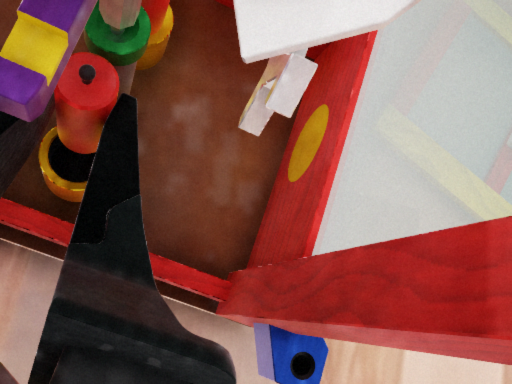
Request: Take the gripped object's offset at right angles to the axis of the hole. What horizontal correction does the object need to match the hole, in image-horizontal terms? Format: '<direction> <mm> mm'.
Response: left 2.0 mm
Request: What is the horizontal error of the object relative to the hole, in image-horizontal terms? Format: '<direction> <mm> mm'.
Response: right 2.0 mm
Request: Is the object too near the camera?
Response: No
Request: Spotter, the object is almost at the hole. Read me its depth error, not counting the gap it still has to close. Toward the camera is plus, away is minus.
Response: -6.3 mm
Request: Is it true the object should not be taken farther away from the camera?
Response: Yes
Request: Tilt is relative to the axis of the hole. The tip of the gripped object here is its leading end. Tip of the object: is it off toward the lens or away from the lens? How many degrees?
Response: Toward the lens, 3°
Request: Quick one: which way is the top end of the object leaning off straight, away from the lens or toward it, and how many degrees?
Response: Away from the lens, 3°
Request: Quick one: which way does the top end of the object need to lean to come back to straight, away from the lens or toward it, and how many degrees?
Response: Toward the lens, 3°
